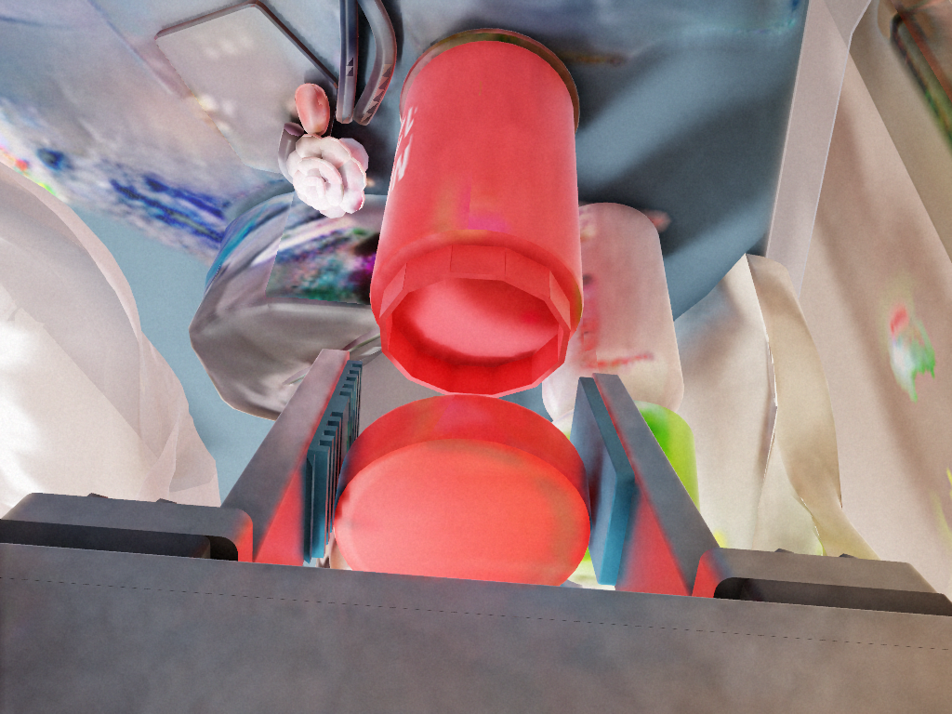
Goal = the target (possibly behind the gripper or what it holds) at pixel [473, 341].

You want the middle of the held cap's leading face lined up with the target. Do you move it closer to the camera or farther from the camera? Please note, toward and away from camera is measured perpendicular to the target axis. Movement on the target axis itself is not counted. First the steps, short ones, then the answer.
Leading end at (463,488), target at (473,341)
Gap along the axis ≈ 33.3 mm
Pushed straight on, it lands at (472,356)
Its miss has a component of 14.9 px farther from the camera
Scale that way ≈ 2.97 px/mm
Offset = 14.9 / 2.97 = 5.0 mm
Final answer: closer
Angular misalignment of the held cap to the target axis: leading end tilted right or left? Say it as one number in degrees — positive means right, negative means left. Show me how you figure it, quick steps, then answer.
Leading end at (463,488)
10 mm back along its center line: (462,528)
If it were straight, that would be at (460,536)
The difference has a component of 1.0 px right
At about 5.46 px/mm, that's 1.0 / 5.46 = 0.2 mm
Its rear end leans asin(0.2 / 10) = 1° that way, so its leading end points left
Final answer: -1
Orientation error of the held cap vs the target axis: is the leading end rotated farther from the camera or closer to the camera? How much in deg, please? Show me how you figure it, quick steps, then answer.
If it were straight, the held cap would be seen about 60° from end-on
It's seen about 45° from end-on
Its rear end leans 60 - 45 = 15° closer to the camera, so its leading end points farther from the camera
Final answer: farther, 15°
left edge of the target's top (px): (378,334)
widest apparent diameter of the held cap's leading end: 247 px
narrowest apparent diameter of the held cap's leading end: 178 px
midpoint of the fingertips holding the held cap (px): (466,411)
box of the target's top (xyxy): [379, 273, 569, 397]
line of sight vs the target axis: 49°
